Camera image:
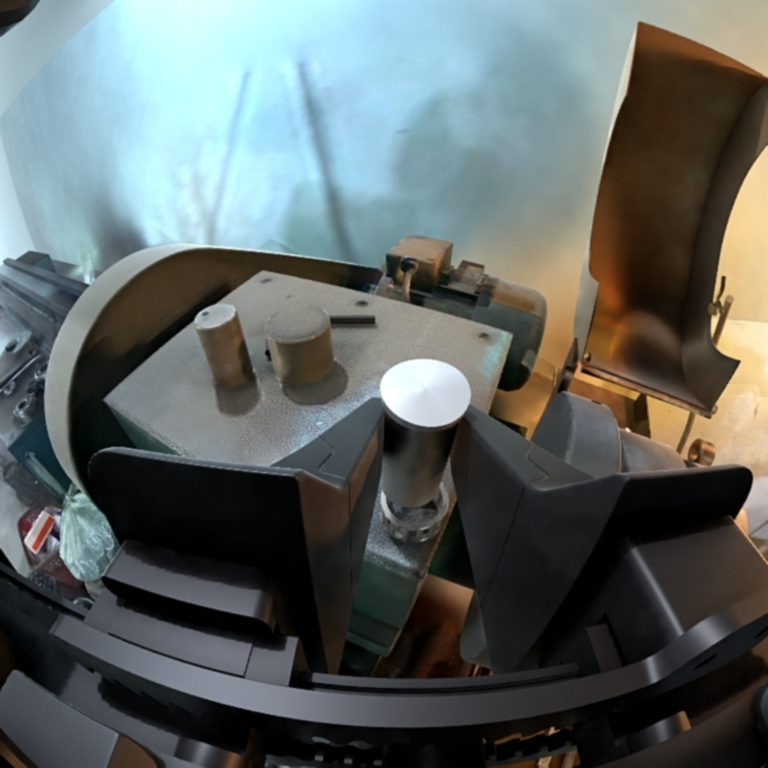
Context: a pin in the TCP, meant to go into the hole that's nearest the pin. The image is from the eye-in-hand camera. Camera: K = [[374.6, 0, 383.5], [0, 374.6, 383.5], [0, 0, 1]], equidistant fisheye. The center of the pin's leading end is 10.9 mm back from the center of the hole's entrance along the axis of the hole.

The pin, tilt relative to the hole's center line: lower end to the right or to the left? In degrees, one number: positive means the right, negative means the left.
-1
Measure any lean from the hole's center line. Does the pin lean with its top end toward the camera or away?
toward
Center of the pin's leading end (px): (409, 481)
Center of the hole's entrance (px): (414, 498)
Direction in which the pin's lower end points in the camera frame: [-0.03, 0.68, 0.73]
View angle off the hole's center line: 28°
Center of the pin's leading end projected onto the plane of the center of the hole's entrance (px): (407, 496)
